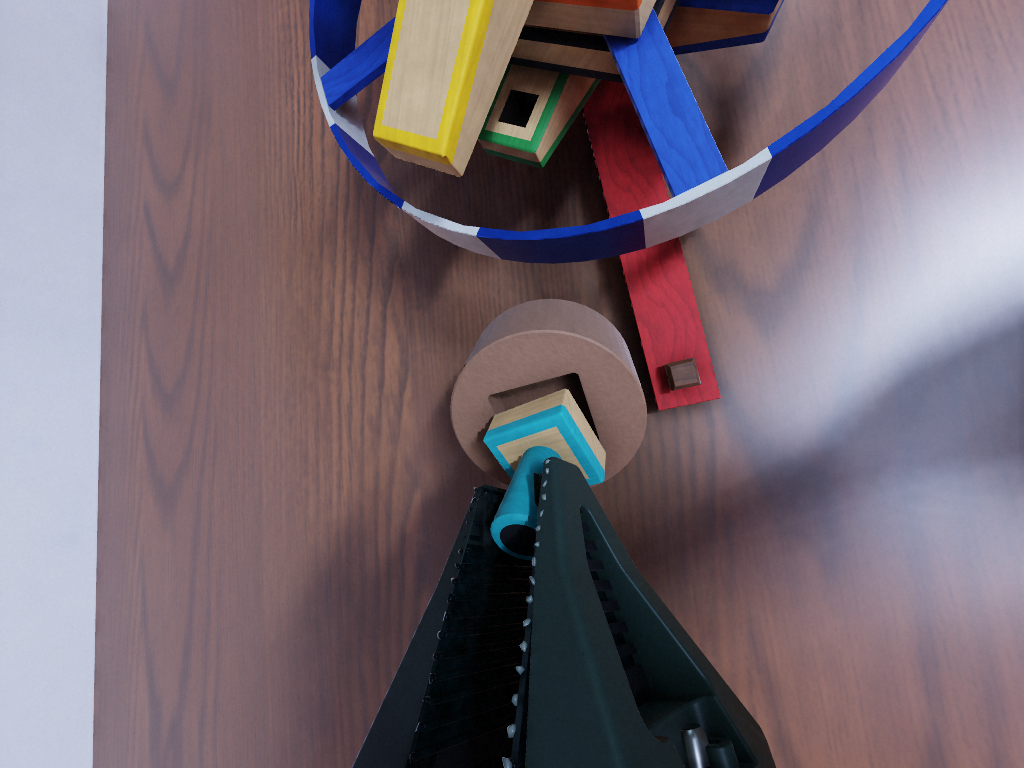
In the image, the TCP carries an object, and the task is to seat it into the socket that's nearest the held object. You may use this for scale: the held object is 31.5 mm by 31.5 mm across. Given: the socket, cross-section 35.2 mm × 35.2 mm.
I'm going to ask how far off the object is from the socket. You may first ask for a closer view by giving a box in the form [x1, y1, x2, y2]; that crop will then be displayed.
[400, 290, 660, 550]
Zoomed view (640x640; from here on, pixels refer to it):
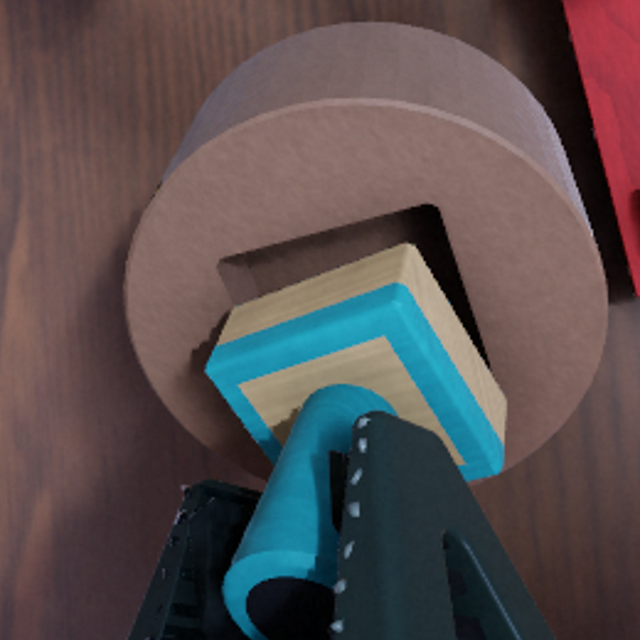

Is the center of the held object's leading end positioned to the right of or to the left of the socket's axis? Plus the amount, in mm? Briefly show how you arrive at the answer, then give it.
Leading end at [368, 352], socket at [358, 326]
Gap along the axis ≈ 5.4 mm
Pushed straight in, it lands at [369, 332]
Its miss has a component of 12.2 px to the right
Scale that way ≈ 6.43 px/mm
Offset = 12.2 / 6.43 = 1.9 mm
Final answer: Right, 1.9 mm

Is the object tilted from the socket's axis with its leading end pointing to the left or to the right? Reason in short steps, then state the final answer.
Leading end at [368, 352]
30 mm back along its center line: [330, 501]
If it were straight, that would be at [358, 494]
The difference has a component of 27.3 px to the left
At about 8.05 px/mm, that's 27.3 / 8.05 = 3.4 mm
Its back end leans asin(3.4 / 30) = 7° that way, so its leading end points to the right
Final answer: Right

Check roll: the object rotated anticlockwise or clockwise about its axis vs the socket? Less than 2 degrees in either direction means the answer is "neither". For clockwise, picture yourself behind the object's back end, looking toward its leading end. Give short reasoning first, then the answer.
Across its leading end, its midline runs from [282, 380] to [463, 321]
Matched to the socket, that would run from [274, 366] to [470, 337]
So it's rolled about 11° anticlockwise
Final answer: Anticlockwise

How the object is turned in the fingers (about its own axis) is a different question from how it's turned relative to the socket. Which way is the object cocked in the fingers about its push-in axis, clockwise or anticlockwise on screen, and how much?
clockwise, 6°

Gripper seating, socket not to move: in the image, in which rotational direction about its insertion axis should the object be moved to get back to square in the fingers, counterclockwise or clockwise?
Counterclockwise

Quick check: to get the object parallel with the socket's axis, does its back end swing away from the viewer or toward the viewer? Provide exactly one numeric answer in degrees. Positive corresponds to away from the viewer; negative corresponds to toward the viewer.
-4

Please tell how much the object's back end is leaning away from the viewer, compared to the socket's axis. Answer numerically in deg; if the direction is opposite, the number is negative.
+4

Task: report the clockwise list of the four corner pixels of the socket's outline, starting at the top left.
[213, 260], [436, 200], [498, 390], [291, 433]

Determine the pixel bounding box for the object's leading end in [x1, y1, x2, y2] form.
[229, 235, 510, 450]

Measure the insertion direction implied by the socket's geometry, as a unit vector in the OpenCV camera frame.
[0.12, -0.48, 0.87]

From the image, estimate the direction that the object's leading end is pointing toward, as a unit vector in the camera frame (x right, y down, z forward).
[0.24, -0.52, 0.82]
